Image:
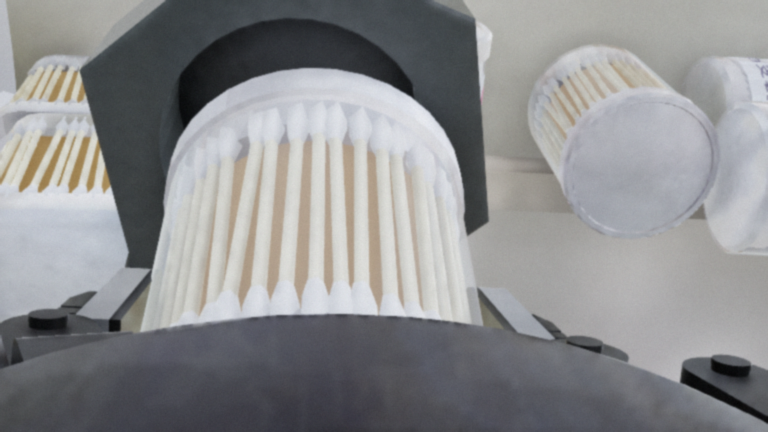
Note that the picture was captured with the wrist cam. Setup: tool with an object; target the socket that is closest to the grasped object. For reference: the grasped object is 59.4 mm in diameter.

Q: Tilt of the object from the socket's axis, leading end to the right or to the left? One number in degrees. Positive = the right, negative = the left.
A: 0.8

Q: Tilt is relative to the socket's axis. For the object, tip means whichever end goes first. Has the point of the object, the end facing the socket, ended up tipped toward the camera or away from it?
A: Toward the camera

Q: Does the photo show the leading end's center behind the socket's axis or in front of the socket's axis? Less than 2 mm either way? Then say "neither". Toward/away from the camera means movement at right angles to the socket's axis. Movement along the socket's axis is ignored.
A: neither

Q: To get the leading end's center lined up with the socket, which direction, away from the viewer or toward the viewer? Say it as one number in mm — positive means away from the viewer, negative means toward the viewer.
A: -1.0

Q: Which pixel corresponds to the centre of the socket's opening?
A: [295, 151]

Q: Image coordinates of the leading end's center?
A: [316, 191]

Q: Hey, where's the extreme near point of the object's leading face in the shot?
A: [317, 65]

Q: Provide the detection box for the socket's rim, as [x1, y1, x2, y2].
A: [160, 18, 429, 268]

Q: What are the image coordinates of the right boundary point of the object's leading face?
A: [459, 194]

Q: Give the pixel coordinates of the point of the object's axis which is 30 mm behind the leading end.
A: [314, 293]

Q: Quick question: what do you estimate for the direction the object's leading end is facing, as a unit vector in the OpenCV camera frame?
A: [-0.05, -0.64, 0.77]

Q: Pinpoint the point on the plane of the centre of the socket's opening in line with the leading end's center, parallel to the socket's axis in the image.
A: [315, 155]

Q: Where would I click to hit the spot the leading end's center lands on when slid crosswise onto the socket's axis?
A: [294, 187]
